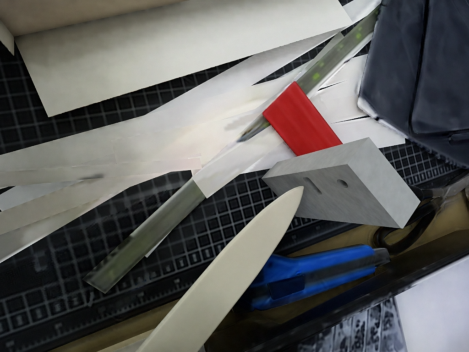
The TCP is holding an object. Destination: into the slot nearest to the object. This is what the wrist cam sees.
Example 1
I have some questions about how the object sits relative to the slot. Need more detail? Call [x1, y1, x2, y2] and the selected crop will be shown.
[250, 130, 360, 240]
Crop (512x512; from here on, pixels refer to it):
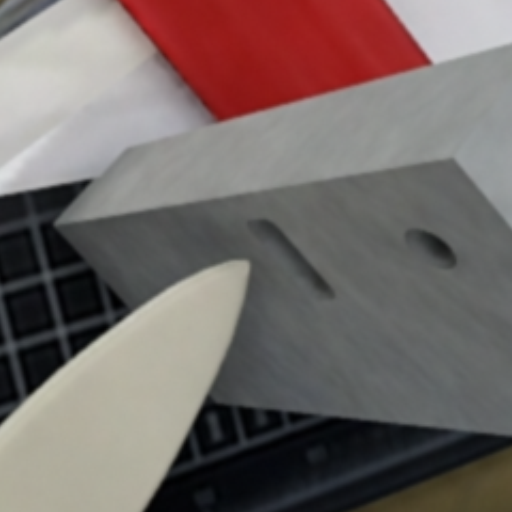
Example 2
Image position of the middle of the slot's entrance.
(291, 259)
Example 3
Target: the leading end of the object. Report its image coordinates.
(244, 261)
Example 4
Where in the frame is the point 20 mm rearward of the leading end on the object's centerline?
(157, 366)
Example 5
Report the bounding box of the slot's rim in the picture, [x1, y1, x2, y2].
[247, 218, 335, 299]
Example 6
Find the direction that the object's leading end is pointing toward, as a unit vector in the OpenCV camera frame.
[0.65, -0.69, 0.31]
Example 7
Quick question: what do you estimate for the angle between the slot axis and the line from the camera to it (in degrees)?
64
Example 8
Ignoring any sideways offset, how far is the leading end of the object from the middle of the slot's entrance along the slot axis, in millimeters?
2.9 mm
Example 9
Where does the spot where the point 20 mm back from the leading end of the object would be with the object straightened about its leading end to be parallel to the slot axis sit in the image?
(155, 366)
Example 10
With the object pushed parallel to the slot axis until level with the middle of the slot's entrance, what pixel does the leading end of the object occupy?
(256, 246)
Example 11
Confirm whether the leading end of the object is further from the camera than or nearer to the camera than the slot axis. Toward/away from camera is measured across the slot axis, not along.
further
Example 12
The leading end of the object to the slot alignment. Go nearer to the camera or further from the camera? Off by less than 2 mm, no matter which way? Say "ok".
nearer
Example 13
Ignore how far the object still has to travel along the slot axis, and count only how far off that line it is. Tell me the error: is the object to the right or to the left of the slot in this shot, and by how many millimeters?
To the left, 4.7 millimeters
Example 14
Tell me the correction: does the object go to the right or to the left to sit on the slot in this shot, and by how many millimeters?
To the right, 4.7 millimeters
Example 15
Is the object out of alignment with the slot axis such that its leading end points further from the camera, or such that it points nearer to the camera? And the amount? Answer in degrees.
1° further
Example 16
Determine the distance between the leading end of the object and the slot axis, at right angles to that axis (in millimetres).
5.9
